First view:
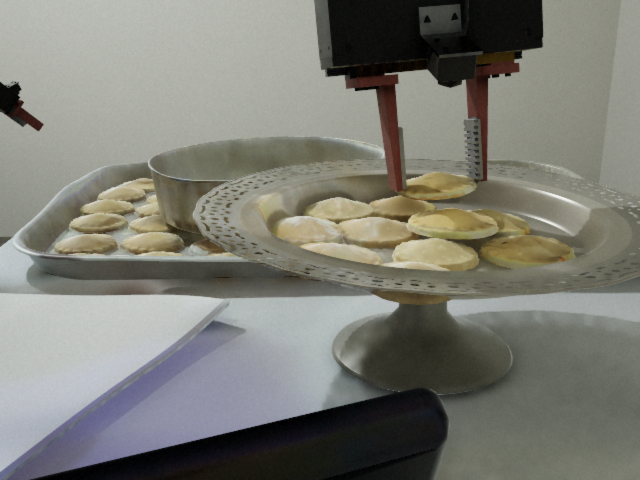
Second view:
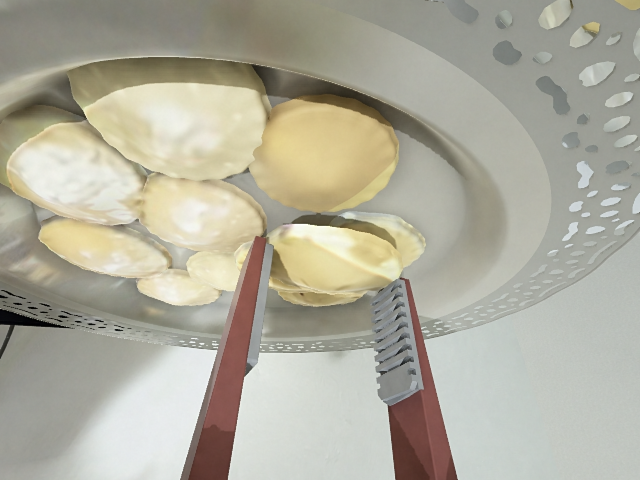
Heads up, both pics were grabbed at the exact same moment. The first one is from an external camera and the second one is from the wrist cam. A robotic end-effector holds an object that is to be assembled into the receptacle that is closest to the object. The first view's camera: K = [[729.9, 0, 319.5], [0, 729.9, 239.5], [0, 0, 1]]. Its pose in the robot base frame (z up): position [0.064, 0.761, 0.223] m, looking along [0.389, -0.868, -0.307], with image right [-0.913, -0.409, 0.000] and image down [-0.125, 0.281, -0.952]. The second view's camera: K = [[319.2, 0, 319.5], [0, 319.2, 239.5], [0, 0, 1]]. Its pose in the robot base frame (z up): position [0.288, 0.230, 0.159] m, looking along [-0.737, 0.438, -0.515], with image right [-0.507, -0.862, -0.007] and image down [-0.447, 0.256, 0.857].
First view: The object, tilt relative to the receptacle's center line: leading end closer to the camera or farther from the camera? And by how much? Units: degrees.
farther, 2.2°
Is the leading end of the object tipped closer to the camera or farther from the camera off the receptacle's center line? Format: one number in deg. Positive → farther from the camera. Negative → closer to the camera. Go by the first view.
2.2
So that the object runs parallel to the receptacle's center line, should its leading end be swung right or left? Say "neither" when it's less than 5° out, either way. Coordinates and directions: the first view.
neither
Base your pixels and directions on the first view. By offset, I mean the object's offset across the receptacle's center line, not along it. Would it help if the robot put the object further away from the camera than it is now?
No
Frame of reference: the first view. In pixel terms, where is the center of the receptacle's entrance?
[430, 212]
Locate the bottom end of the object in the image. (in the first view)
[437, 188]
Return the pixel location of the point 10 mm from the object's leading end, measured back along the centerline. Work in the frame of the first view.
[437, 174]
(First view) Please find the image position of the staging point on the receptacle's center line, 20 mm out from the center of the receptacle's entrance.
[431, 181]
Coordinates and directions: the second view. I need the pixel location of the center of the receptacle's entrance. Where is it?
[257, 281]
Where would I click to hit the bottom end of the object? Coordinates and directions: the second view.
[332, 261]
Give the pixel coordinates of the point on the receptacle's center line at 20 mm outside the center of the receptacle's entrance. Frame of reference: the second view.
[252, 323]
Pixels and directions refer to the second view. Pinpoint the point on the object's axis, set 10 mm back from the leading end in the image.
[331, 285]
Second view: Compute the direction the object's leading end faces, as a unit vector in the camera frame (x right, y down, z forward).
[0.08, -0.84, 0.53]
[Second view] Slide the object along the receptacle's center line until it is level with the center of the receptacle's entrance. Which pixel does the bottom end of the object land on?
[332, 251]
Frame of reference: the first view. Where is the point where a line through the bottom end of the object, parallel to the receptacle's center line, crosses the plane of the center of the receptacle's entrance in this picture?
[436, 194]
